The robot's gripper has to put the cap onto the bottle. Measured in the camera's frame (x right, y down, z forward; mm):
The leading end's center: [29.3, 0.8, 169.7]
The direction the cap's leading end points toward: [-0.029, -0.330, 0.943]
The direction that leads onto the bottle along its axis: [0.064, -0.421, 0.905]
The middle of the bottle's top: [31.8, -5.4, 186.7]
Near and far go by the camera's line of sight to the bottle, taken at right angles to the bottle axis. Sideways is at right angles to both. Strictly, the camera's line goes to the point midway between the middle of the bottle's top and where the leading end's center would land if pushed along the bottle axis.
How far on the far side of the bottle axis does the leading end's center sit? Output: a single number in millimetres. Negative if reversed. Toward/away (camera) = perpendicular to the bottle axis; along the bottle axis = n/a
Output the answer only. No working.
-2
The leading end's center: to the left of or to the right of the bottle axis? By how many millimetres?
left, 1 mm
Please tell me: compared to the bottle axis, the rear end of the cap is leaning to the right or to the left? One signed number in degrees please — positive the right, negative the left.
6.6
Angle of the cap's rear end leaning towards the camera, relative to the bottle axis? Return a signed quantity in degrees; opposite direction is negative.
4.1
